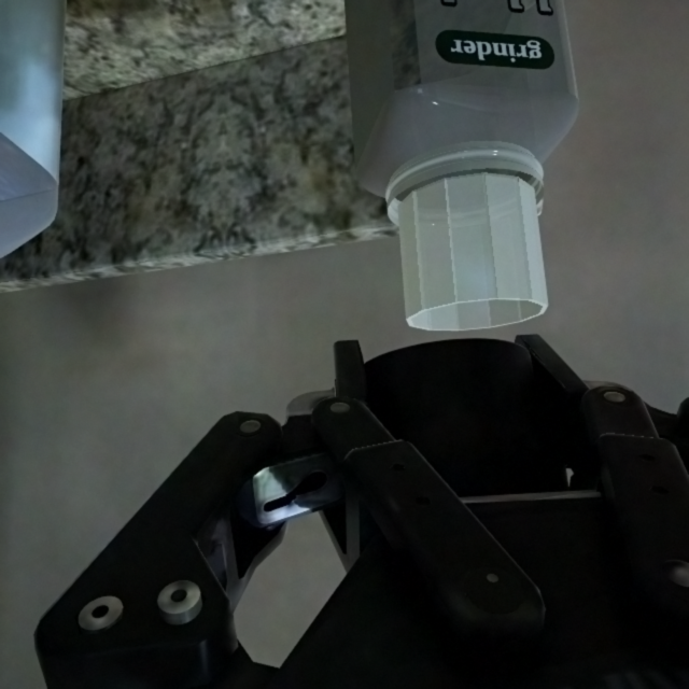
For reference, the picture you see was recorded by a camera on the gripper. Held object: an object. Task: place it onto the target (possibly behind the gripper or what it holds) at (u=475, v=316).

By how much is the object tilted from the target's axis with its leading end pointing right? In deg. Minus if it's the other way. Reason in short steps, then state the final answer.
Leading end at (440, 366)
30 mm back along its center line: (455, 478)
If it were straight, that would be at (449, 478)
The difference has a component of 6.9 px right
At about 3.91 px/mm, that's 6.9 / 3.91 = 1.8 mm
Its back end leans asin(1.8 / 30) = 3° that way, so its leading end points left
So: -3
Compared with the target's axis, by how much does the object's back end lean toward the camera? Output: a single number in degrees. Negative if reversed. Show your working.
If it were straight, the object would be seen about 82° from end-on
It's seen about 75° from end-on
Its back end leans 82 - 75 = 7° toward the camera, so its leading end points away from the camera
So: 7
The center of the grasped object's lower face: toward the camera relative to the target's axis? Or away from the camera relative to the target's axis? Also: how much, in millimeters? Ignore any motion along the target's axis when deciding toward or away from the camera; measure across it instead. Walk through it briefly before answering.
Leading end at (440, 366), target at (475, 316)
Gap along the axis ≈ 15.9 mm
Pushed straight on, it lands at (436, 309)
Its miss has a component of 11.1 px toward the camera
Scale that way ≈ 0.77 px/mm
Offset = 11.1 / 0.77 = 14.4 mm
So: toward, 14.4 mm
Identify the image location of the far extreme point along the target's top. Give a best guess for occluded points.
(474, 330)
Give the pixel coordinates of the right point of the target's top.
(548, 310)
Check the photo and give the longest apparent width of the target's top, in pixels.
142 px
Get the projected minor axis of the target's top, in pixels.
29 px
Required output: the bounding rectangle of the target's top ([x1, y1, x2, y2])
[406, 298, 547, 330]
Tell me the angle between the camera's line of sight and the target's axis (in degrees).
78 deg
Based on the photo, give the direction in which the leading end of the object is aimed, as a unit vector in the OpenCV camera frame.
[-0.08, -0.95, 0.32]
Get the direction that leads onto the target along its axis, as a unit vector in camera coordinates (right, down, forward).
[-0.05, -0.98, 0.18]
